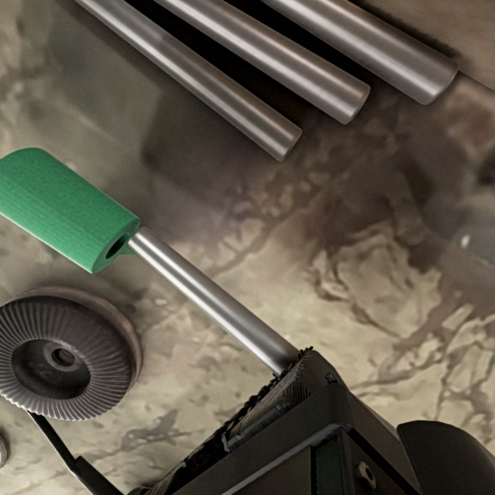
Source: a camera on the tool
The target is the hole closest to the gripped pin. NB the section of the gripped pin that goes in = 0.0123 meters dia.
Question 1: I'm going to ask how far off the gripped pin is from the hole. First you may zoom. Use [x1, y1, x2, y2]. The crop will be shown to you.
[80, 170, 220, 310]
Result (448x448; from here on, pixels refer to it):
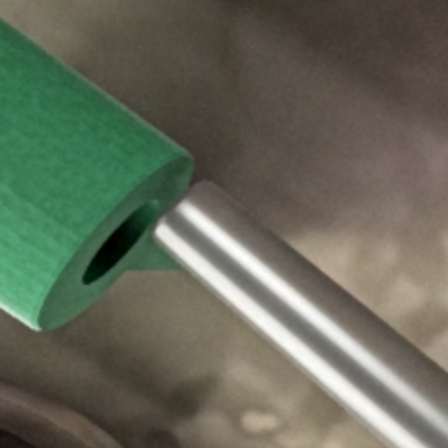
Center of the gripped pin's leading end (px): x=178, y=206
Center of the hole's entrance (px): x=121, y=242
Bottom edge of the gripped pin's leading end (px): x=148, y=236
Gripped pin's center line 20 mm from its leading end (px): x=297, y=306
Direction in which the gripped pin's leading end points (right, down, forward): [-0.74, -0.66, -0.11]
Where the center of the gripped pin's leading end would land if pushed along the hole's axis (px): x=156, y=191
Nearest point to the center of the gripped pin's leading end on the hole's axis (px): x=143, y=257
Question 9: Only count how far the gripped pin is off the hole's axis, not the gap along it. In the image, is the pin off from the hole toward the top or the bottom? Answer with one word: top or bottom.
top
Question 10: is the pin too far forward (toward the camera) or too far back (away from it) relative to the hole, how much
too far forward, 4 mm
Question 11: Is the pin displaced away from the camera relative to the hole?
No
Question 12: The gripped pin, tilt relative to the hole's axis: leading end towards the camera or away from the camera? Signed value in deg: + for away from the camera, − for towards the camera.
+2
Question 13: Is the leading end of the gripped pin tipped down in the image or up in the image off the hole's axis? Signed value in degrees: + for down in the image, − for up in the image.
-5
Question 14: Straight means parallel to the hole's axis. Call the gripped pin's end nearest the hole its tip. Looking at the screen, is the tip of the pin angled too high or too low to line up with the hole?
Too high
